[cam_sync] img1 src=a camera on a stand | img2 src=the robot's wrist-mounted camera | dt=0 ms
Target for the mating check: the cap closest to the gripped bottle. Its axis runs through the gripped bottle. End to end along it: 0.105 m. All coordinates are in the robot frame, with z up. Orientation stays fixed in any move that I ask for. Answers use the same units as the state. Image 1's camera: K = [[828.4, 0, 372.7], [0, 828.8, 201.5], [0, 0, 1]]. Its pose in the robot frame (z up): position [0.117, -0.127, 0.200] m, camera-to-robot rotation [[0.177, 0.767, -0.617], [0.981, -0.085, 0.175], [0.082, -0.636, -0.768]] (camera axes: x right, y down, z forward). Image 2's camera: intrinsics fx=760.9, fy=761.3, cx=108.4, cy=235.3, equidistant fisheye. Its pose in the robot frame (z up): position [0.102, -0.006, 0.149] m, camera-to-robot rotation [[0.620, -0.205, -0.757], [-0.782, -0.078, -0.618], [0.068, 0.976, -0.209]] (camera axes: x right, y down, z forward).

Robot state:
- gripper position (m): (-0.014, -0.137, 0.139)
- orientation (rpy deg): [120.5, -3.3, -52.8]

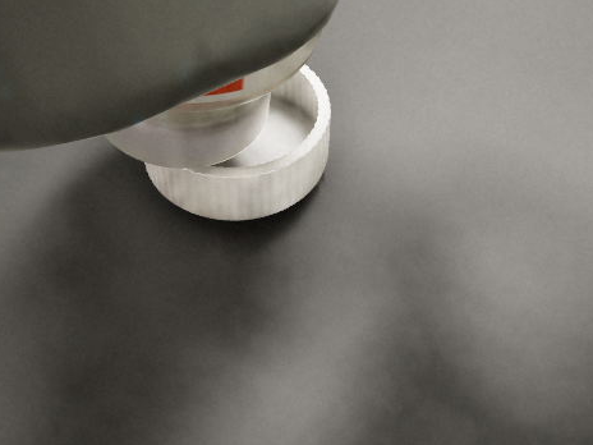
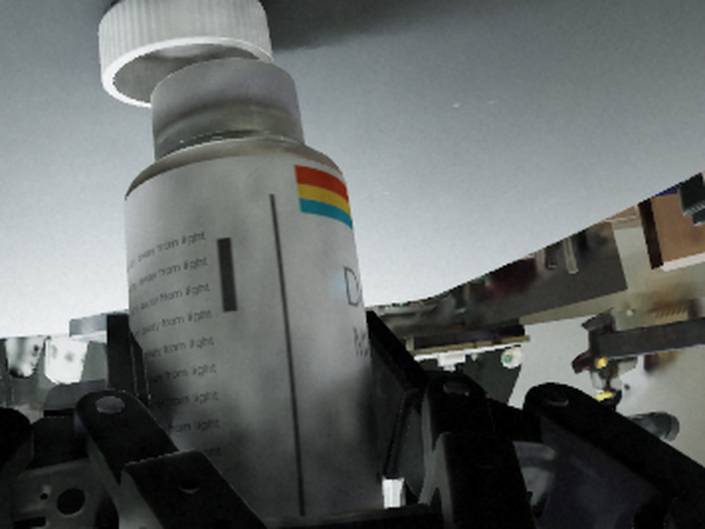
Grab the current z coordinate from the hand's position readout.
0.139 m
